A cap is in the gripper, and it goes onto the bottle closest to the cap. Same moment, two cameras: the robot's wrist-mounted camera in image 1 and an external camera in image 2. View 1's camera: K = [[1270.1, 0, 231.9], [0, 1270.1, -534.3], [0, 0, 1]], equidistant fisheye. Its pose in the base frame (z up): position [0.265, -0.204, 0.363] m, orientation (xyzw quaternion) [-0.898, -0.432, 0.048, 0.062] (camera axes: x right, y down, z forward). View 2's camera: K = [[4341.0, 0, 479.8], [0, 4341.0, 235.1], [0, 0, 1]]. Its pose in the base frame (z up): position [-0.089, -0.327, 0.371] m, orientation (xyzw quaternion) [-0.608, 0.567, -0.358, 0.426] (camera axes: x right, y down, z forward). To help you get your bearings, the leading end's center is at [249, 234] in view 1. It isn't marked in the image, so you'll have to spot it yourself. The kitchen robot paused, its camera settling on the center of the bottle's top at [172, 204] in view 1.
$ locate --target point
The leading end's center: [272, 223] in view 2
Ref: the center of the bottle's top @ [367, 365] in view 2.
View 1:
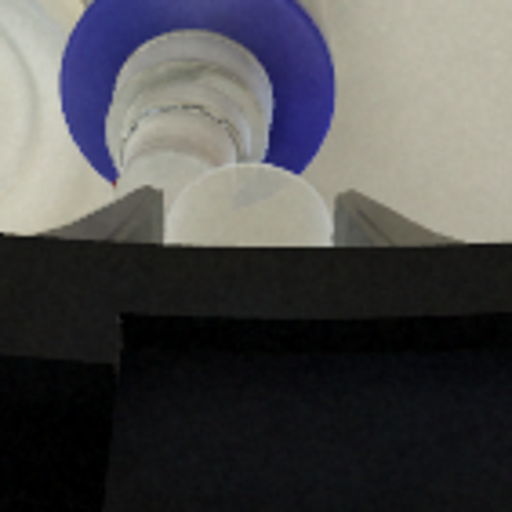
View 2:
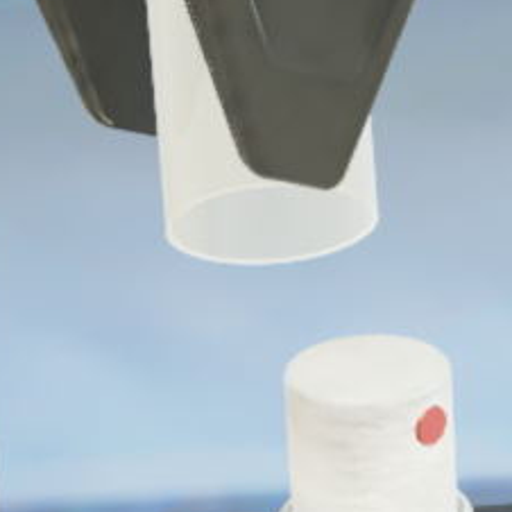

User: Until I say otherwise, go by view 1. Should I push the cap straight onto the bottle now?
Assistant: No. Shift the cap 11.1 mm left and 2.9 mm away from the camera. Then guide it straight on.
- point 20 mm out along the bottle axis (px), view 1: [160, 264]
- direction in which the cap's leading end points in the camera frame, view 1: [0.02, 0.16, 0.99]
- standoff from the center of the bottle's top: 13.6 mm
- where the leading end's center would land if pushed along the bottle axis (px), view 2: [280, 343]
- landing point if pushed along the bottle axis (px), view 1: [251, 195]

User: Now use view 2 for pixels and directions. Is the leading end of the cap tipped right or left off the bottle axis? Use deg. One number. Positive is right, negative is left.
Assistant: 1
